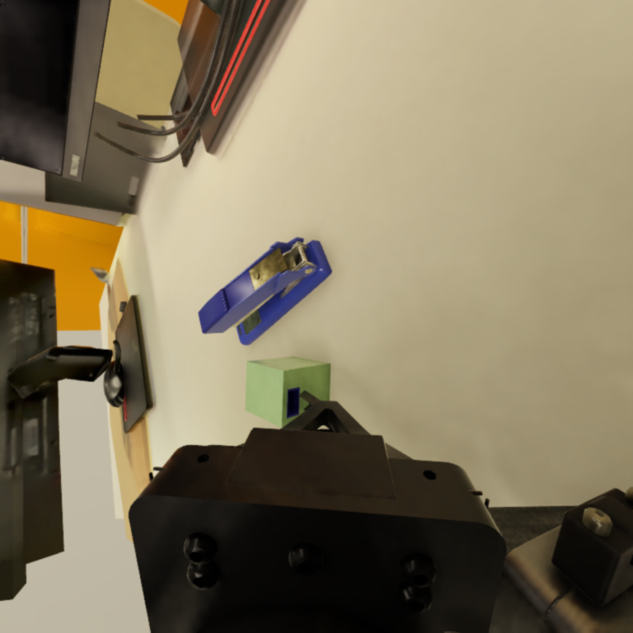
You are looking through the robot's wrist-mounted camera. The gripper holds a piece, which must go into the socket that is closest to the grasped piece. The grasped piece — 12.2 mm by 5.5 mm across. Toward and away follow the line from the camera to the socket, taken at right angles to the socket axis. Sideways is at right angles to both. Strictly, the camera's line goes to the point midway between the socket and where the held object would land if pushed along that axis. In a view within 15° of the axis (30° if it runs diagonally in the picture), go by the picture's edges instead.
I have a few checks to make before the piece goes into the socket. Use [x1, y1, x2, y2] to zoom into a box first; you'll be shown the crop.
[260, 360, 360, 460]
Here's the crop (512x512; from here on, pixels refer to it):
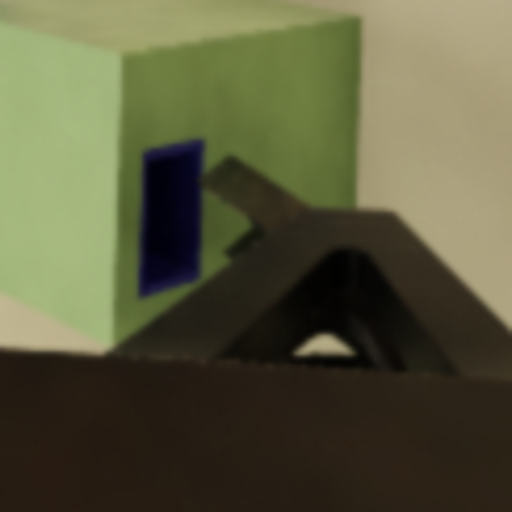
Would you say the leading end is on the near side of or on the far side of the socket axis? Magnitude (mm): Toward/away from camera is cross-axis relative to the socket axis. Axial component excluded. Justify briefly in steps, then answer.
Leading end at [227, 204], socket at [171, 216]
Gap along the axis ≈ 7.6 mm
Pushed straight in, it lands at [185, 190]
Its miss has a component of 4.3 px to the far side
Scale that way ≈ 5.7 px/mm
Offset = 4.3 / 5.7 = 0.8 mm
Answer: Far side, 0.8 mm
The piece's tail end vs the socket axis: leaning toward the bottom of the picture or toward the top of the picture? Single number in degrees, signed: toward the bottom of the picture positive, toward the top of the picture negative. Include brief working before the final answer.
Leading end at [227, 204]
10 mm back along its center line: [278, 240]
If it were straight, that would be at [285, 224]
The difference has a component of 17.1 px toward the bottom of the picture
At about 9.0 px/mm, that's 17.1 / 9.0 = 1.9 mm
Its tail end leans asin(1.9 / 10) = 11° that way, so its leading end points toward the top of the picture
Answer: 11
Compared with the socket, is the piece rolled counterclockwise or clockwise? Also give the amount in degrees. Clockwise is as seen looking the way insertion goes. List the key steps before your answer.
Across its leading end, its midline runs from [210, 218] to [244, 190]
Matched to the socket, that would run from [209, 208] to [244, 200]
So it's rolled about 29° counterclockwise
Answer: Counterclockwise, 29°
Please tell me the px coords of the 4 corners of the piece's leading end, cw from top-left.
[196, 180], [231, 153], [256, 227], [223, 255]
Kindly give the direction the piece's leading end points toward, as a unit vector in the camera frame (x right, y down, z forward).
[-0.64, -0.19, 0.75]
